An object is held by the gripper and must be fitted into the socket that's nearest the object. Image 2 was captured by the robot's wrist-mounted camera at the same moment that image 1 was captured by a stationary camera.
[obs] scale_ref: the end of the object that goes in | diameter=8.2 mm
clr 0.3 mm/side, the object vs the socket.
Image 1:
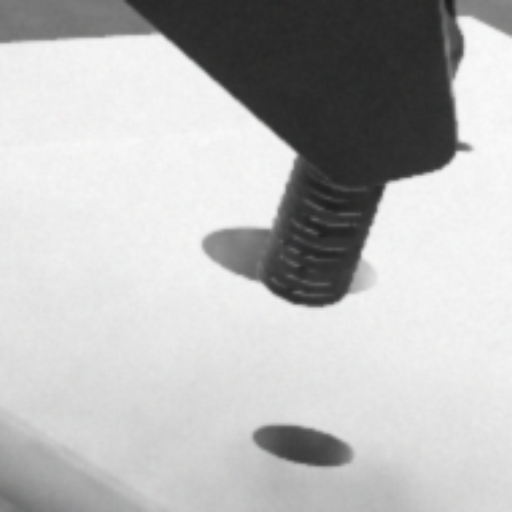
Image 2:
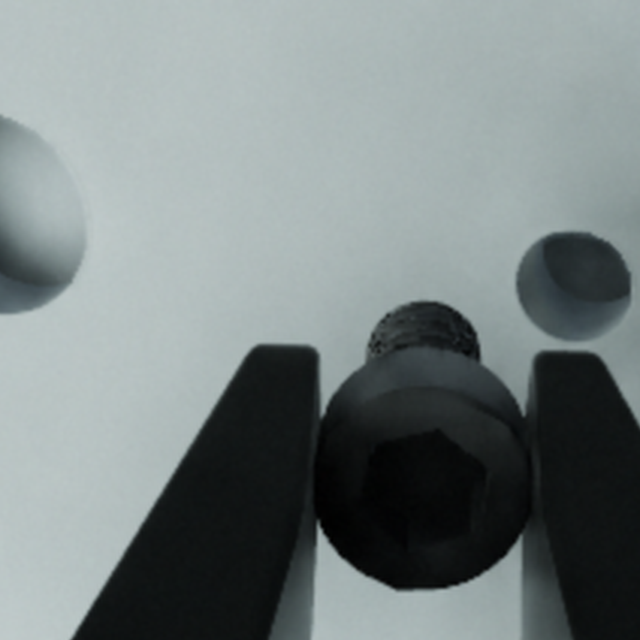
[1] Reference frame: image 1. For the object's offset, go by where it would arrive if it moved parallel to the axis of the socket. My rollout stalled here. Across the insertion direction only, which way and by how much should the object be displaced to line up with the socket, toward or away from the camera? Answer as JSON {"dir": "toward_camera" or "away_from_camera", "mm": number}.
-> {"dir": "toward_camera", "mm": 8.4}
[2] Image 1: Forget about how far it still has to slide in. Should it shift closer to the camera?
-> Yes
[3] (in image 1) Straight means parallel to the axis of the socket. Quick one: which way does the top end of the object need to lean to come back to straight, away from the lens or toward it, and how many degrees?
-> Away from the lens, 15°
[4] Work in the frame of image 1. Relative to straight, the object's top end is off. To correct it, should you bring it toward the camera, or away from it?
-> away
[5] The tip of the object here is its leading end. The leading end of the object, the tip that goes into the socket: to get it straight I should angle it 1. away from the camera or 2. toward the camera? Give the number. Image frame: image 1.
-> 2
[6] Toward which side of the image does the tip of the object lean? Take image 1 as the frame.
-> Left
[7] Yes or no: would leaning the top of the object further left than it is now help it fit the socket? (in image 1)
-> yes
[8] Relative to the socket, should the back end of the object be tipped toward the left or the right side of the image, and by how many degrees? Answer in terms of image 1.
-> Toward the left side, 6 degrees
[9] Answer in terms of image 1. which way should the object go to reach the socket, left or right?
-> right
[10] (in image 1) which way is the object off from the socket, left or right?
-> left
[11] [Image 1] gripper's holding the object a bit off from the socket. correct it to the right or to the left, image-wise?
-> to the right
